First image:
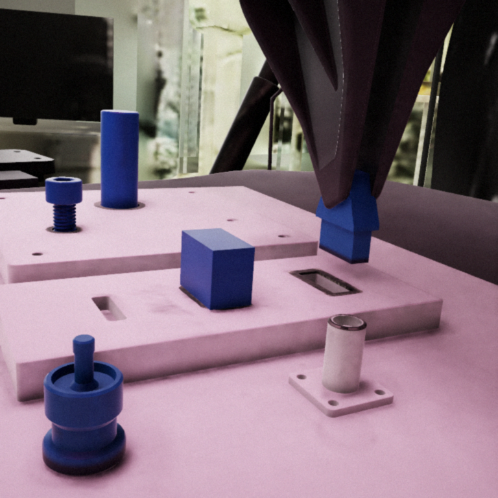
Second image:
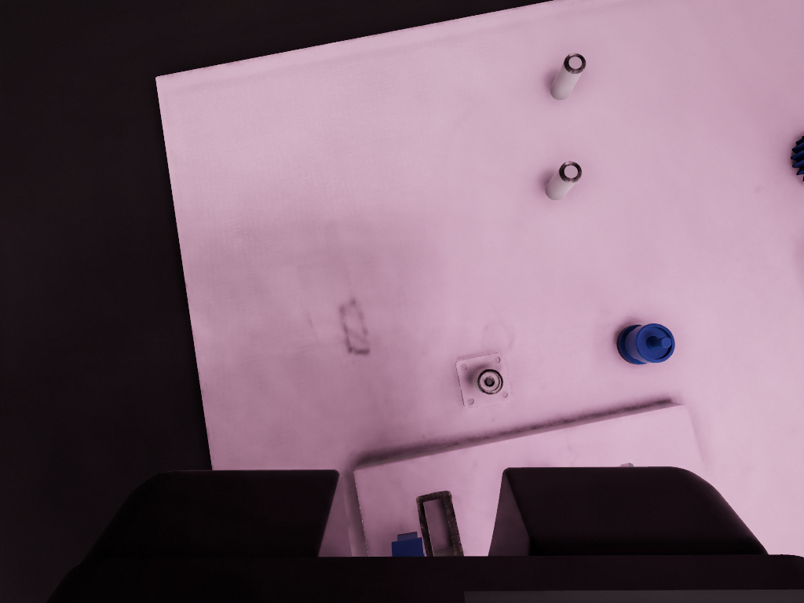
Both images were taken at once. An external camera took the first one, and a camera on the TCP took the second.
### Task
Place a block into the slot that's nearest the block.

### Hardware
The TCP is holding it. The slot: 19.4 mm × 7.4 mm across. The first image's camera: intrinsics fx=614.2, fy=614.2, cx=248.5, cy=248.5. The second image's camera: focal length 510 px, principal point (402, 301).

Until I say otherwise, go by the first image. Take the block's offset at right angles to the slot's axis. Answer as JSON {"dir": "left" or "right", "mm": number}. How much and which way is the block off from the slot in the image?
{"dir": "right", "mm": 5}
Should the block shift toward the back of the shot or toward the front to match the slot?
Toward the front
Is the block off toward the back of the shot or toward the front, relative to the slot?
Toward the back
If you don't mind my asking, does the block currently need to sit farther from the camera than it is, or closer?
closer
